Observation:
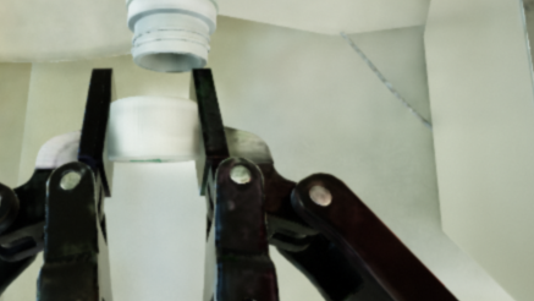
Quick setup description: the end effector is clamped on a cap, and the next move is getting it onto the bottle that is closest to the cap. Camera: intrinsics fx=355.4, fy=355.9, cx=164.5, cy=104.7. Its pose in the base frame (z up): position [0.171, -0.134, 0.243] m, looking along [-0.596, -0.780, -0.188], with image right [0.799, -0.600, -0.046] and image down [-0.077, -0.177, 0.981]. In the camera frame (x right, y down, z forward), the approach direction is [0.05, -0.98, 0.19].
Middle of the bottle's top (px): [170, 63]
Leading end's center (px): [153, 106]
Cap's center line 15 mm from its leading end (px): [154, 153]
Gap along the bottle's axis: 15.9 mm
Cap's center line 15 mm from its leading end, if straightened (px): [150, 153]
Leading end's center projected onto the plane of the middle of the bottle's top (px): [155, 58]
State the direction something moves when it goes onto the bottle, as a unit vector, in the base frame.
[0.00, 0.00, -1.00]
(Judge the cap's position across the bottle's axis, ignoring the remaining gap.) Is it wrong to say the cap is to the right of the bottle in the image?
Yes
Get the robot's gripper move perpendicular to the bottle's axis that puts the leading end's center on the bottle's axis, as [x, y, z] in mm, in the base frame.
[1.5, -5.9, 0.0]
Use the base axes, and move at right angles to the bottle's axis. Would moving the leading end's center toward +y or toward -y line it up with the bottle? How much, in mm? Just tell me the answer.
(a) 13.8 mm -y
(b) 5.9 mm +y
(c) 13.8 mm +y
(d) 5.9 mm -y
d
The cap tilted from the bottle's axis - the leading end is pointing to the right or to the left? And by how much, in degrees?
Left, 3.8°
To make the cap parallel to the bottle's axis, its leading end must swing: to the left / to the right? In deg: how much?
Right, 3.8°
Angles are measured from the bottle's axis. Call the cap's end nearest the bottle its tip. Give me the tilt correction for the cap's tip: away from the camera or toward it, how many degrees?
Toward the camera, 2.8°
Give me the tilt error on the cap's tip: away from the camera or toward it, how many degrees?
Away from the camera, 2.8°
